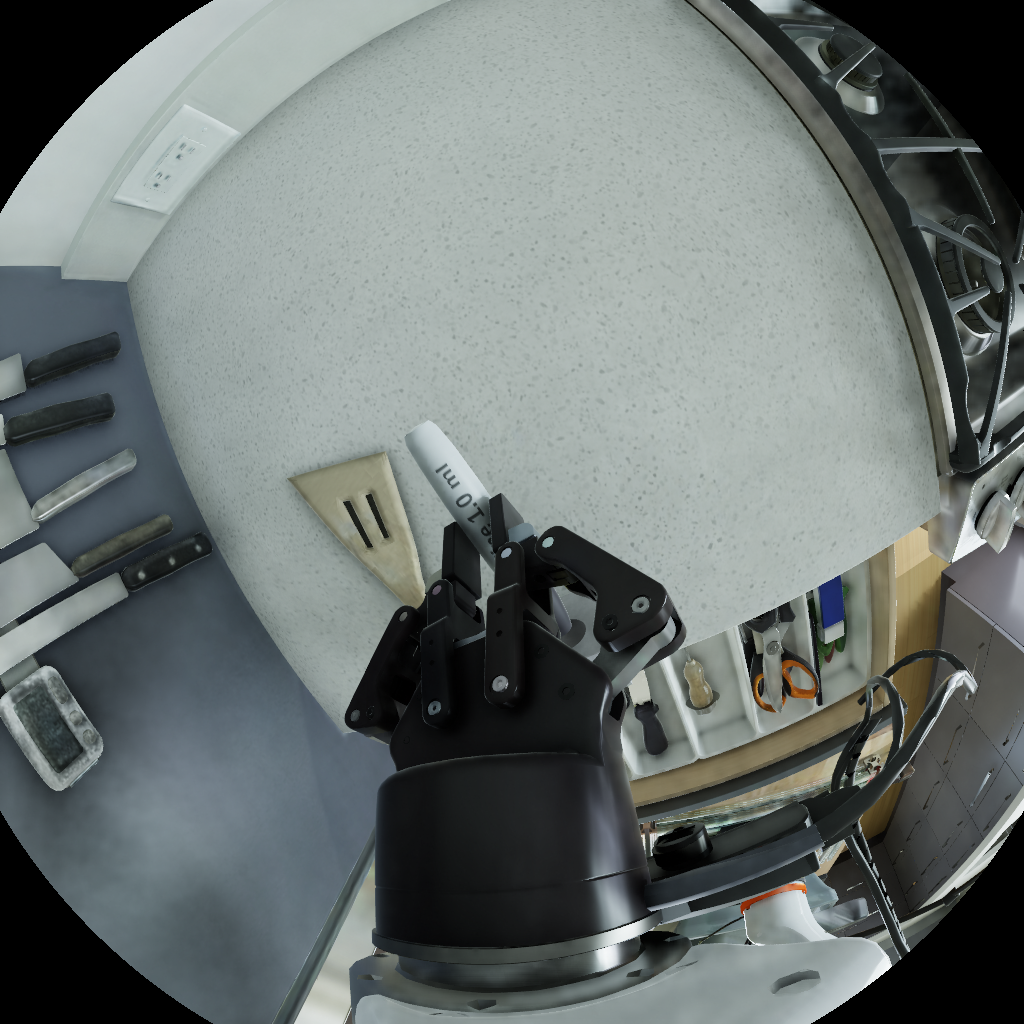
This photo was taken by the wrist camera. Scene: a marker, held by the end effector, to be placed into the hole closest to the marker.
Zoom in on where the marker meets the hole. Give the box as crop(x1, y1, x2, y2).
crop(500, 600, 600, 700)
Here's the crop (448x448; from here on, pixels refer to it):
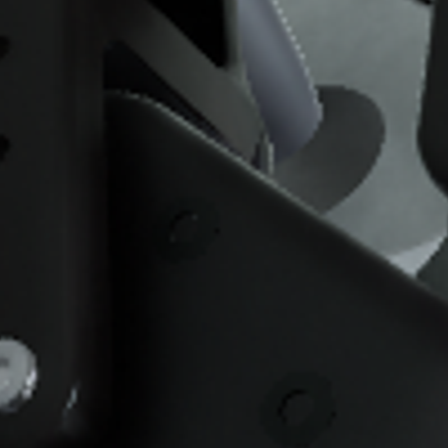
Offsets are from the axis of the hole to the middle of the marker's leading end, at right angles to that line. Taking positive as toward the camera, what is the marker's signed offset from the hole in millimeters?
+4 mm
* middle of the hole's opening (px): (292, 158)
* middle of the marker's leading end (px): (276, 134)
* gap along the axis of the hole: 9 mm
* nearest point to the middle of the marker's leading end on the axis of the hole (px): (263, 117)
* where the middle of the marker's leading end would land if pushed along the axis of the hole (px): (305, 175)
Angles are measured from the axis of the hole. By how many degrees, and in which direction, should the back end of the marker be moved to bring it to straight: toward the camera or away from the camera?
7°, toward the camera
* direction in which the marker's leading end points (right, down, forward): [0.54, 0.78, 0.31]
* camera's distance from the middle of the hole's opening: 25.2 cm
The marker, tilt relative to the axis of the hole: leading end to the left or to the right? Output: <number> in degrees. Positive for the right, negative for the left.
+2
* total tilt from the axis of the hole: 7 degrees
